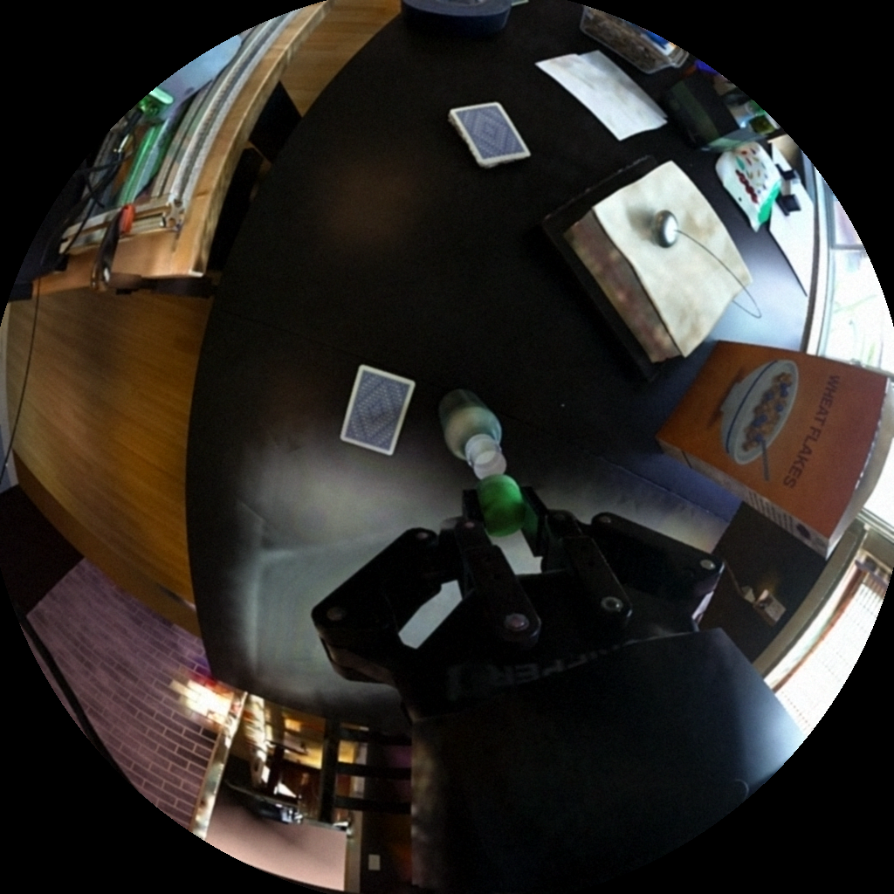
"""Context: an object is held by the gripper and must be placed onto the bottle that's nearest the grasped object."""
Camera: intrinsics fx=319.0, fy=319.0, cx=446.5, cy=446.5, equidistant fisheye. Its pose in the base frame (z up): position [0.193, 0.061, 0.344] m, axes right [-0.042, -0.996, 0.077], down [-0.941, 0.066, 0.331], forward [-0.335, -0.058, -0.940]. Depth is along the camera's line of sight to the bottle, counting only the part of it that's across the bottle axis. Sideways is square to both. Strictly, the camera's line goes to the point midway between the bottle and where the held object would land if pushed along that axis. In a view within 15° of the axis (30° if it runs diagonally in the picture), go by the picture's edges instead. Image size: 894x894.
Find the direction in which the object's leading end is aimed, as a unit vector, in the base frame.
[0.14, -0.04, -0.99]
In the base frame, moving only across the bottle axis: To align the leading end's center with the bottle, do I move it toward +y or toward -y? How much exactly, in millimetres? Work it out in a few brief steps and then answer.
Move to the right ≈ 4.1 mm, along [0.41, -0.91, 0.00]
Move away from the viewer ≈ -1.2 mm, along [-0.91, -0.41, 0.00]
y: 4.1 × -0.91 + -1.2 × -0.41 = -3.2 mm
So: -y, 3.2 mm
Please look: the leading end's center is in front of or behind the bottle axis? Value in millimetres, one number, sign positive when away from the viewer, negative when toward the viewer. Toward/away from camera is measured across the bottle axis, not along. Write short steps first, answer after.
Leading end at [495, 493], bottle at [490, 466]
Gap along the axis ≈ 30.3 mm
Pushed straight on, it lands at [485, 470]
Its miss has a component of 1.7 px away from the viewer
Scale that way ≈ 1.43 px/mm
Offset = 1.7 / 1.43 = 1.2 mm
So: 1.2
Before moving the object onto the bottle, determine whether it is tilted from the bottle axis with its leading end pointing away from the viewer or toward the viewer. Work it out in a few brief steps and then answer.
If it were straight, the object would be seen about 31° from end-on
It's seen about 38° from end-on
Its tail end leans 38 - 31 = 7° away from the viewer, so its leading end points toward the viewer
So: Toward
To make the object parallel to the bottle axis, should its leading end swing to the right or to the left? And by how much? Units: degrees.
Left, 5 degrees
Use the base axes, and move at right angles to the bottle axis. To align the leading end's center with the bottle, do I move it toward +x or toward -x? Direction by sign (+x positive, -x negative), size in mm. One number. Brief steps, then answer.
Move to the right ≈ 4.1 mm, along [0.41, -0.91, 0.00]
Move away from the viewer ≈ -1.2 mm, along [-0.91, -0.41, 0.00]
x: 4.1 × 0.41 + -1.2 × -0.91 = 2.8 mm
So: 2.8
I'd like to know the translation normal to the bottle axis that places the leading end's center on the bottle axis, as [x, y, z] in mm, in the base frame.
[2.8, -3.3, 0.0]
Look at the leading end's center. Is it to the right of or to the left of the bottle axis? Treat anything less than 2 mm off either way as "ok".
Left
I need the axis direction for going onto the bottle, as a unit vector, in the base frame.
[0.00, 0.00, -1.00]
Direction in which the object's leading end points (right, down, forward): [-0.05, -0.46, 0.89]
